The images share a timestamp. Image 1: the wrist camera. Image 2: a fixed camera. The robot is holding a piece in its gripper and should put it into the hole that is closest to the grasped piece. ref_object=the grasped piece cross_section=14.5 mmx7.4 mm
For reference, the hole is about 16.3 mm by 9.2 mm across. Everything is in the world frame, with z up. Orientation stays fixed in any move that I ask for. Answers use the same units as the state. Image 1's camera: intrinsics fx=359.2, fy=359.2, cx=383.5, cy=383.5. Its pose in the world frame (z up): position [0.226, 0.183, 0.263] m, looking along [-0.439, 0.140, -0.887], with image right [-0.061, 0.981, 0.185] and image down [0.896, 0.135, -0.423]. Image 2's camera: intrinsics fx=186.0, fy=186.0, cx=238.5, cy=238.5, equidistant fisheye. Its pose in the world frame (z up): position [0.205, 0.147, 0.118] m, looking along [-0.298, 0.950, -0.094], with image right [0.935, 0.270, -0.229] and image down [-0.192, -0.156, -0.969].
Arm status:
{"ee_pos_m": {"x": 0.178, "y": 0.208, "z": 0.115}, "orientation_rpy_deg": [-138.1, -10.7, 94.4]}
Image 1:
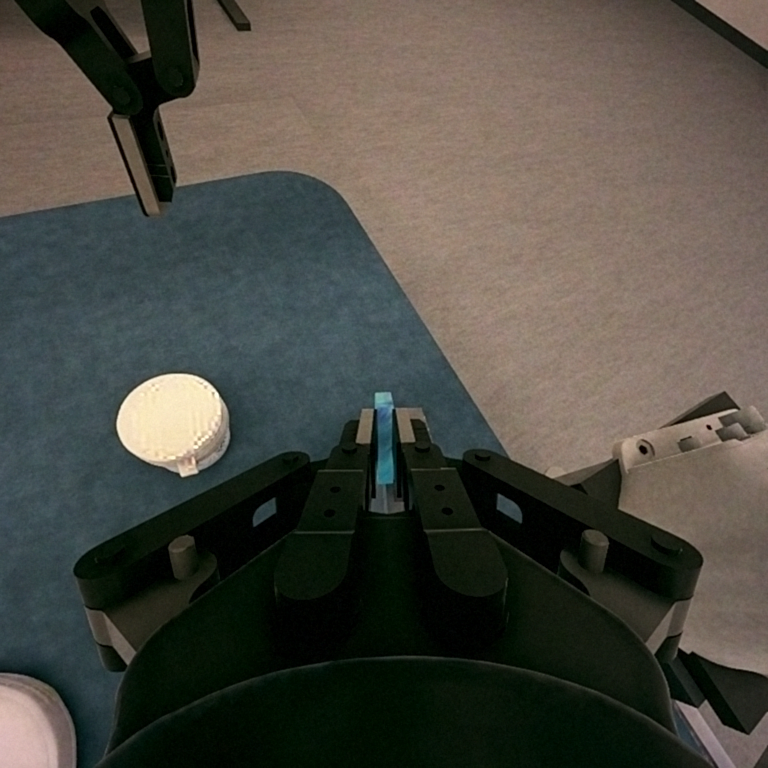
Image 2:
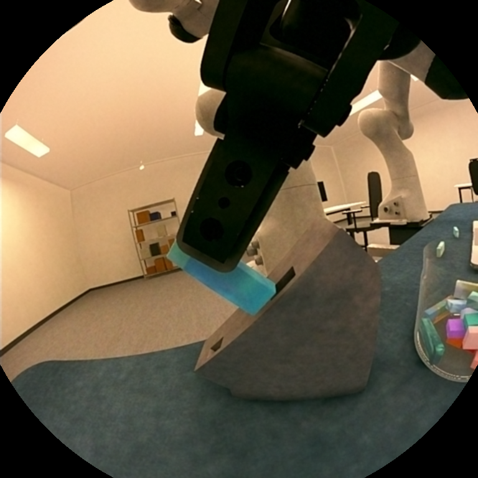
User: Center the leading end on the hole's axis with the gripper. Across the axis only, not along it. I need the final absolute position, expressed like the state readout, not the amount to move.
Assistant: {"x": 0.182, "y": 0.216, "z": 0.121}
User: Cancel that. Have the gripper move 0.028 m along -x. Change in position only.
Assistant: {"x": -0.028, "y": 0.000, "z": 0.000}
